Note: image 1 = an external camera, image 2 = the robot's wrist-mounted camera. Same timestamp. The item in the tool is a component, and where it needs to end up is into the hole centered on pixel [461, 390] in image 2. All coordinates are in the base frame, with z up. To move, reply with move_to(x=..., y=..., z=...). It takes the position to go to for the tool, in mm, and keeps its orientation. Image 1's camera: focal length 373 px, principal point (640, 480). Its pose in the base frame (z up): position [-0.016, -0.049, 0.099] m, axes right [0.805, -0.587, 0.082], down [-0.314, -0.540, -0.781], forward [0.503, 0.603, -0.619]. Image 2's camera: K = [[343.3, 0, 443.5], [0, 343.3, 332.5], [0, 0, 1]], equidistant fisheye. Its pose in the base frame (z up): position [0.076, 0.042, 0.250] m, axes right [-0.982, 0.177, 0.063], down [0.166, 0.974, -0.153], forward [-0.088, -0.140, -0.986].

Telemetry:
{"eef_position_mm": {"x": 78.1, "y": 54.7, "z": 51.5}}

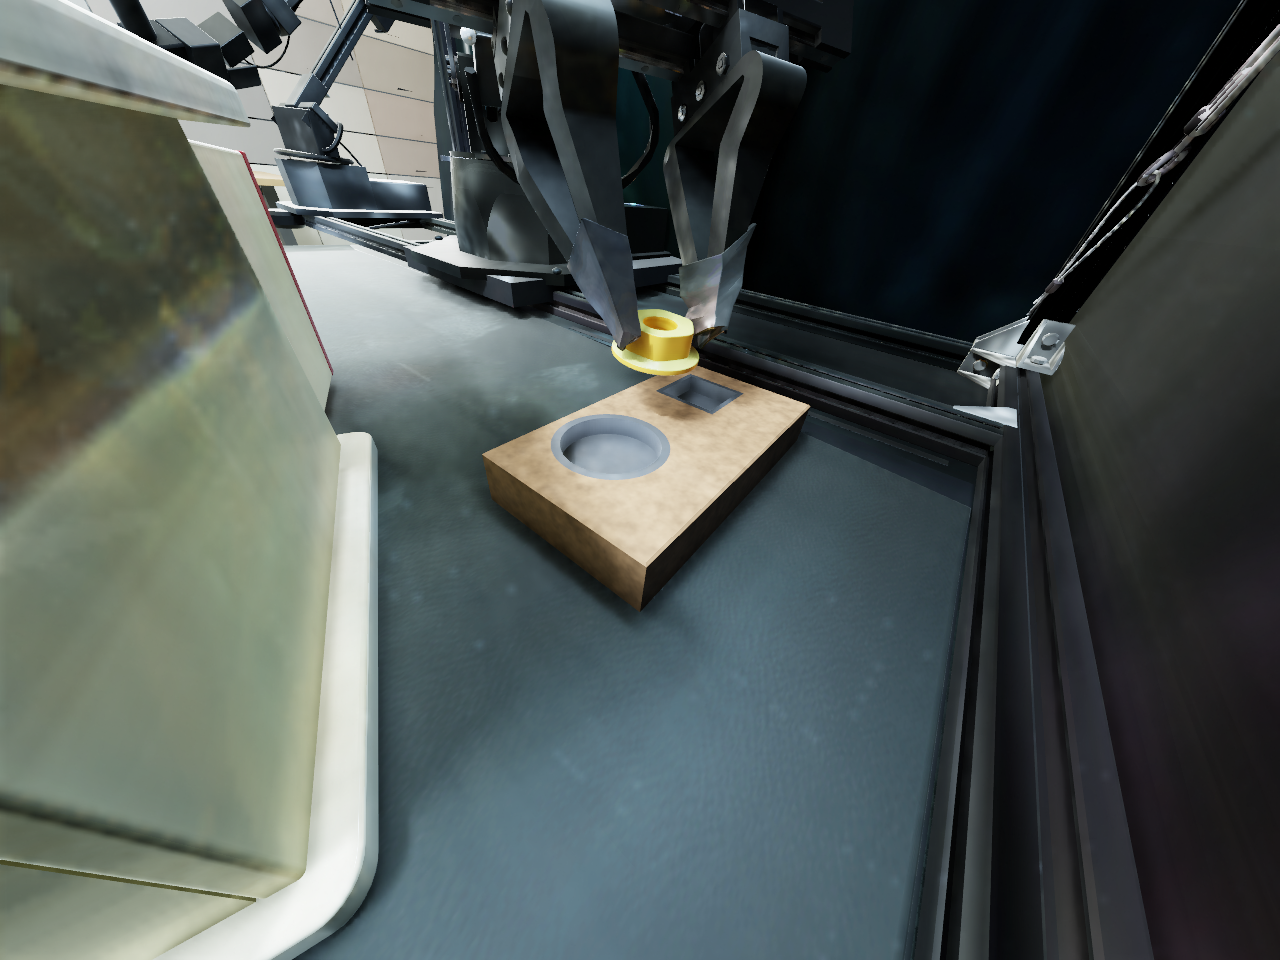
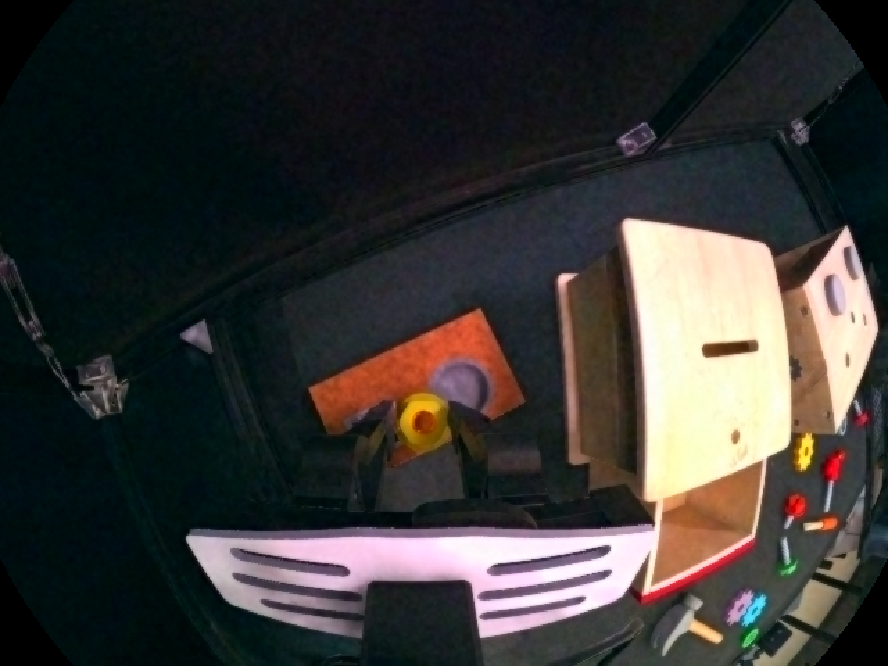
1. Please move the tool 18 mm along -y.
move_to(x=78.1, y=36.7, z=51.5)

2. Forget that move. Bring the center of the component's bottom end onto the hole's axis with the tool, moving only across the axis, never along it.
move_to(x=49.9, y=41.2, z=51.5)
